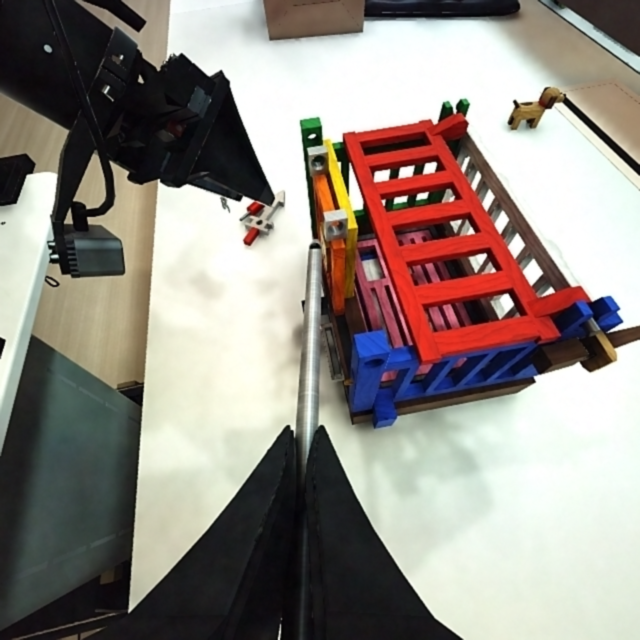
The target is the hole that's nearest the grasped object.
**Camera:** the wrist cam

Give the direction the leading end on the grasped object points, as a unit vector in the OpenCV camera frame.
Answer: [0.02, -0.72, 0.69]

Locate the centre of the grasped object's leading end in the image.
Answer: (315, 242)

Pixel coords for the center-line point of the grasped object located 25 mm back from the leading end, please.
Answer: (314, 266)

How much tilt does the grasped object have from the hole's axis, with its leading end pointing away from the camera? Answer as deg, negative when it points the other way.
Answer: 16

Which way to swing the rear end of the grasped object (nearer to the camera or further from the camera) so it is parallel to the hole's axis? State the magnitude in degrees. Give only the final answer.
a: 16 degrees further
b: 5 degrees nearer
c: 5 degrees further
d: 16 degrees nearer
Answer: a

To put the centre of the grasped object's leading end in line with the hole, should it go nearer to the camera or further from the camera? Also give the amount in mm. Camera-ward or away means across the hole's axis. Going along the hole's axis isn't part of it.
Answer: 0.4 mm nearer

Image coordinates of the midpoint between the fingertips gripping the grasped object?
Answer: (306, 437)

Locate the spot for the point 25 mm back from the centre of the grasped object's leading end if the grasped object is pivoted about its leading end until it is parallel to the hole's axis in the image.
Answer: (322, 274)

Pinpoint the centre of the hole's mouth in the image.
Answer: (336, 228)

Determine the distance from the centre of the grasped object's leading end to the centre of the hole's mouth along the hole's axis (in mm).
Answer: 6.0

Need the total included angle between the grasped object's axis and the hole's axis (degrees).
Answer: 18
